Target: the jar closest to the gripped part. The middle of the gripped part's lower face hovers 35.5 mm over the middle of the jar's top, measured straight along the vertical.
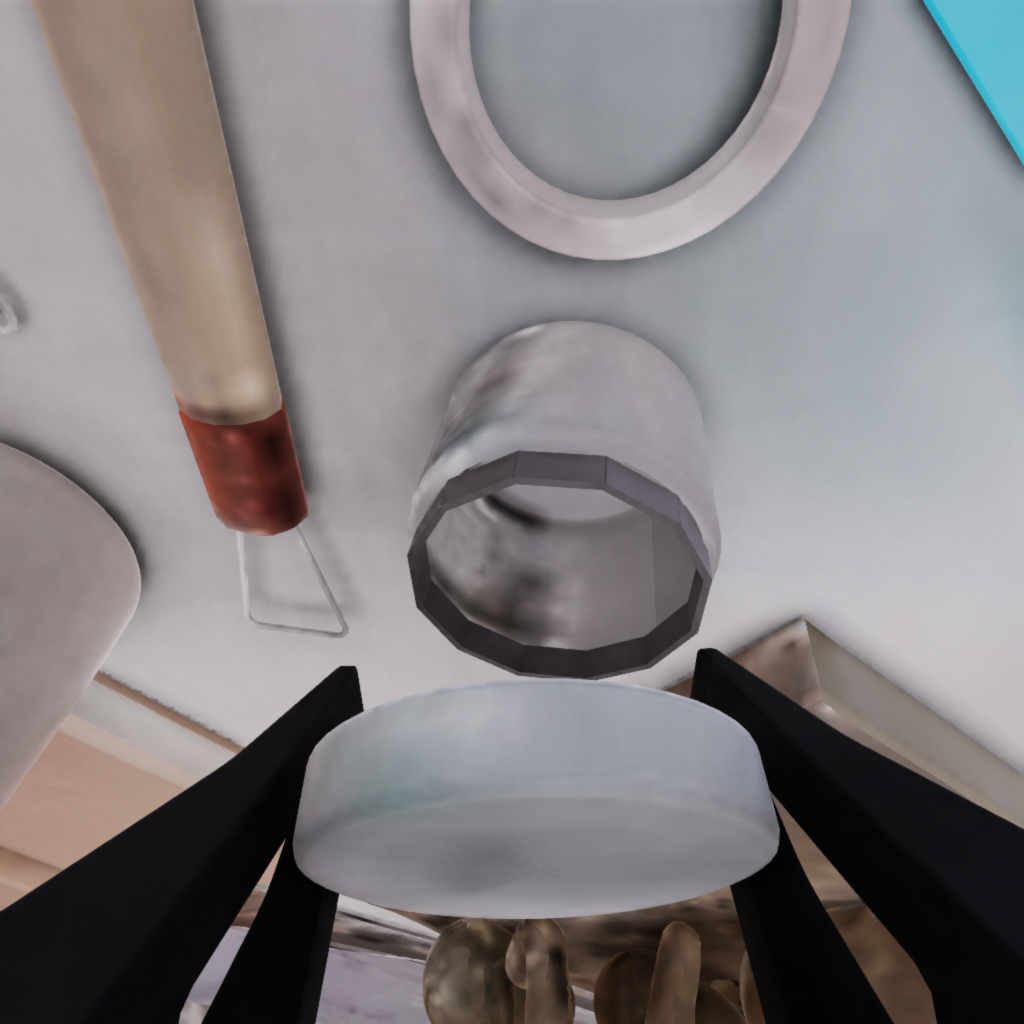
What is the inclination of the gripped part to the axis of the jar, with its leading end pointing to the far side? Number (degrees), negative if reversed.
-5.6
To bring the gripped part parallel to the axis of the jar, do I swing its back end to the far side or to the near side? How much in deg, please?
near side, 5.6°
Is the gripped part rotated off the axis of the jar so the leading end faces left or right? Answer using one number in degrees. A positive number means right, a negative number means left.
-8.6
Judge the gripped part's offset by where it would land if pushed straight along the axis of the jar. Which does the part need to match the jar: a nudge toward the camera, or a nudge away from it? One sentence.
It needs a nudge away from the camera.
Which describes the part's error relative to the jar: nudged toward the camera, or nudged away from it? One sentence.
It's nudged toward the camera.
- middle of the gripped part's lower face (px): (532, 784)
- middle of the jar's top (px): (554, 594)
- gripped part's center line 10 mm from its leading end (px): (535, 864)
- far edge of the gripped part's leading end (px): (523, 848)
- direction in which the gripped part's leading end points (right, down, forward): [-0.02, -0.74, 0.68]
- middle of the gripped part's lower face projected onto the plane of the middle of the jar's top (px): (553, 592)
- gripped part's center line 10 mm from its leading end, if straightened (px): (524, 861)
